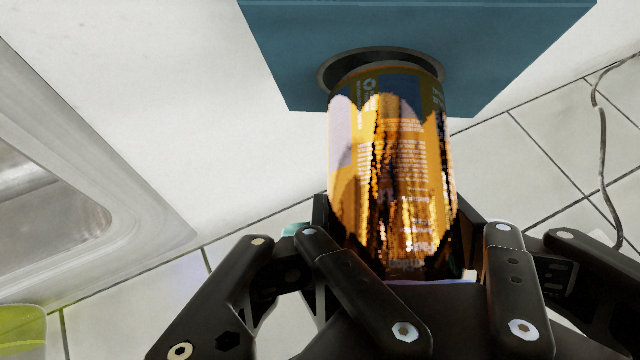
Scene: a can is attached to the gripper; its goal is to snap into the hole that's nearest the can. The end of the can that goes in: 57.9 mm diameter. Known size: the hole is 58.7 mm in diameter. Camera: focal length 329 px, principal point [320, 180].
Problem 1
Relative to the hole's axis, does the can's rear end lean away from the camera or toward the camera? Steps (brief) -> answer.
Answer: If it were straight, the can would be seen about 65° from end-on
It's seen about 58° from end-on
Its rear end leans 65 - 58 = 7° toward the camera, so its leading end points away from the camera
Answer: Toward
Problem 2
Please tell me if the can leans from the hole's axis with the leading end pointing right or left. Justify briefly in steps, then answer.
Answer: Leading end at [382, 89]
50 mm back along its center line: [388, 181]
If it were straight, that would be at [378, 184]
The difference has a component of 9.9 px right
At about 2.11 px/mm, that's 9.9 / 2.11 = 4.7 mm
Its rear end leans asin(4.7 / 50) = 5° that way, so its leading end points left
Answer: Left
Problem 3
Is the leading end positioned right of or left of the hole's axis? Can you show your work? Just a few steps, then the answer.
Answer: Leading end at [382, 89], hole at [378, 81]
Gap along the axis ≈ 4.8 mm
Pushed straight in, it lands at [383, 80]
Its miss has a component of 4.6 px right
Scale that way ≈ 1.95 px/mm
Offset = 4.6 / 1.95 = 2.4 mm
Answer: Right
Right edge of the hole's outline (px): [436, 80]
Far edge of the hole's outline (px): [377, 103]
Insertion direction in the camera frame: [0.07, -0.99, 0.15]
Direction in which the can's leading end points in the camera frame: [0.00, -0.96, 0.30]
